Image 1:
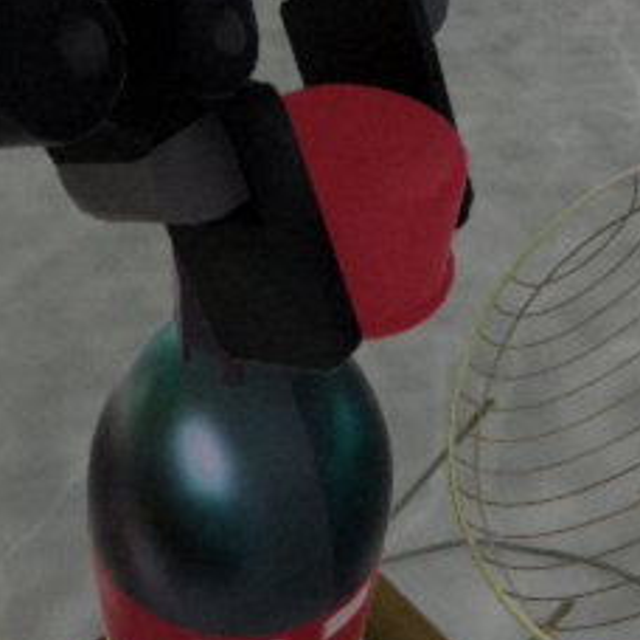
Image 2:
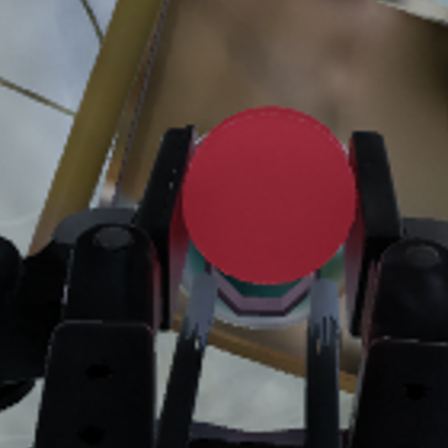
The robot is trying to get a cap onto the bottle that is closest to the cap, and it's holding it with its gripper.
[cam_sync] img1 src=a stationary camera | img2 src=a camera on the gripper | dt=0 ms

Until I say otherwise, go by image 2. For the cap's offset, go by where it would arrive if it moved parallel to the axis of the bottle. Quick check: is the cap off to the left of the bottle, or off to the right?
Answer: It's off to the right.
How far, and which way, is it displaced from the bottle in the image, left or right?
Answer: 1 mm right
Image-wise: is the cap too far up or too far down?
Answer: Too far up
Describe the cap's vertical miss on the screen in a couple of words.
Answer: Too far up
